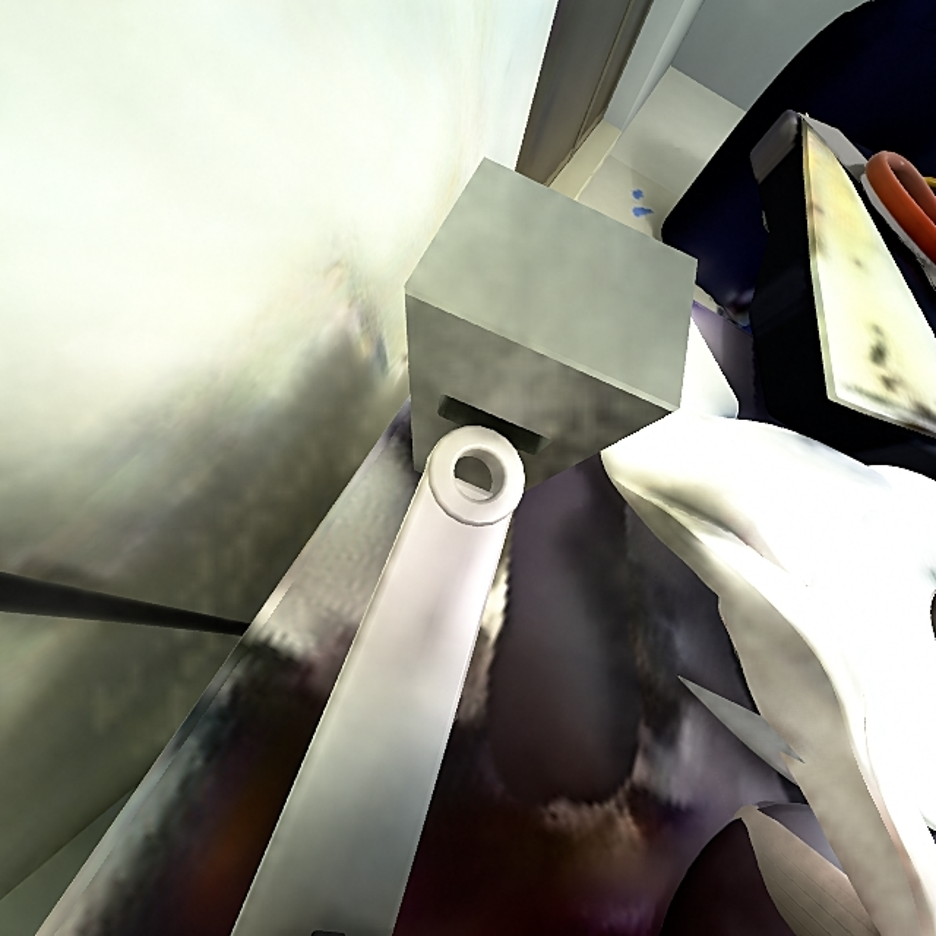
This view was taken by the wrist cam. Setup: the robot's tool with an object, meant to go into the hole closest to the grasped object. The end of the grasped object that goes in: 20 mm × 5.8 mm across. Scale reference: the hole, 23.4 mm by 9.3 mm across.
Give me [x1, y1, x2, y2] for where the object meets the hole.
[140, 180, 670, 710]
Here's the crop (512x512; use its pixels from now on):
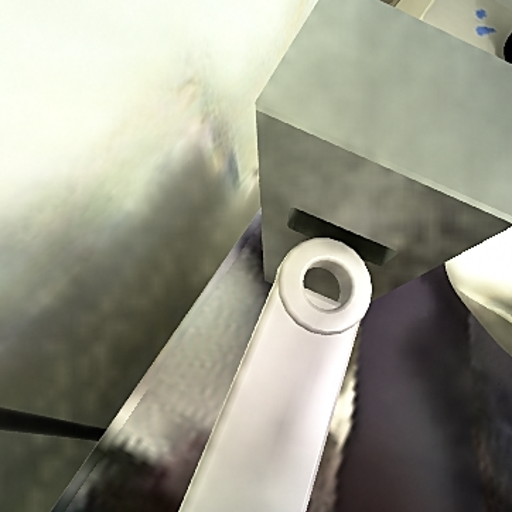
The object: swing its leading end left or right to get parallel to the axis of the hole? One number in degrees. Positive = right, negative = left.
1.0
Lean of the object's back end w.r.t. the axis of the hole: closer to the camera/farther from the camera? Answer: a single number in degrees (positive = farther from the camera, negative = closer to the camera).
-0.1
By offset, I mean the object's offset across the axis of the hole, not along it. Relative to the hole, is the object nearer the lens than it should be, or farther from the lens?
Farther
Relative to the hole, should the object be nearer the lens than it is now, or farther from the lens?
Nearer
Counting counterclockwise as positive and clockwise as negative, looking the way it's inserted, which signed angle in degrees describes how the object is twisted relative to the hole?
-8.8°
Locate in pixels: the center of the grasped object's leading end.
[338, 245]
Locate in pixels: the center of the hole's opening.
[339, 239]
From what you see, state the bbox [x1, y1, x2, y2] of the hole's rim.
[286, 205, 399, 266]
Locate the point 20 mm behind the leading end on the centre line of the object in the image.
[307, 332]
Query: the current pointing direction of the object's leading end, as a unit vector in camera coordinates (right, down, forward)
[0.33, -0.89, 0.32]
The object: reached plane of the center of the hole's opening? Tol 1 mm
Yes
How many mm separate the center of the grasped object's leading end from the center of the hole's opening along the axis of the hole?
1 mm
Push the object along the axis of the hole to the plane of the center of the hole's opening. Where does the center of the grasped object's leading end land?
[338, 243]
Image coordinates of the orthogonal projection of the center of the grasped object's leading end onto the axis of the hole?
[338, 241]
